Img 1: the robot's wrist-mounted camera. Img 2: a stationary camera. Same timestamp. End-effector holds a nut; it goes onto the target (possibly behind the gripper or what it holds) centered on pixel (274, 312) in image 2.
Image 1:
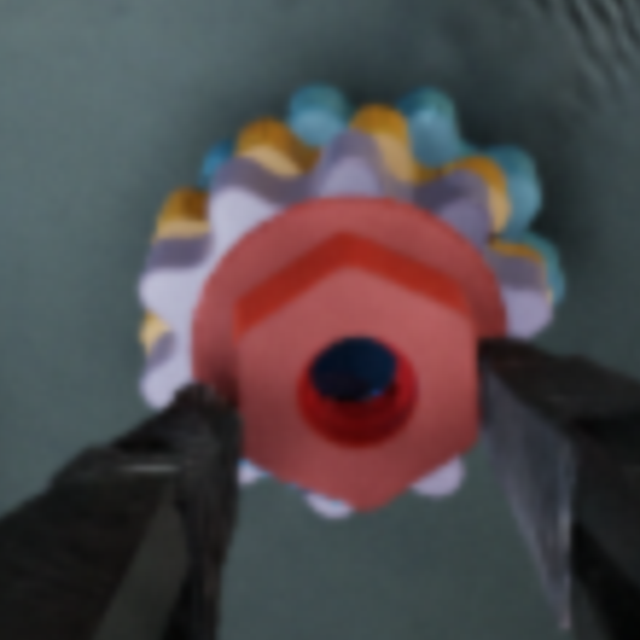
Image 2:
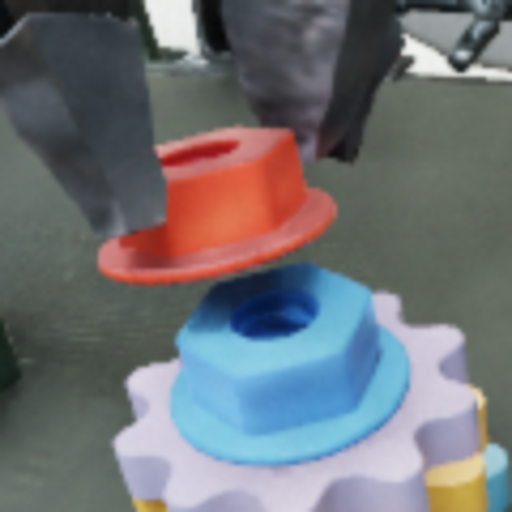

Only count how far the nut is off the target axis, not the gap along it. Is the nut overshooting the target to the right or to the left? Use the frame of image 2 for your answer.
left
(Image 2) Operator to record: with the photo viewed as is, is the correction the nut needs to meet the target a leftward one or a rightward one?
Rightward
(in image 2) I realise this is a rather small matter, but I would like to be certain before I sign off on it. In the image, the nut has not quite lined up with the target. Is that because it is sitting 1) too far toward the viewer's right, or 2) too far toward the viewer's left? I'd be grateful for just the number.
2
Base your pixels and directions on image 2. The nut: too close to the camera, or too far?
Too far
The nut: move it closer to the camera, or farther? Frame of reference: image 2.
Closer
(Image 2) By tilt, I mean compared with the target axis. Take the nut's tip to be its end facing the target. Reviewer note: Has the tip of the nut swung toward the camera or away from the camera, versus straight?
The tip has swung 12.0° toward the camera.
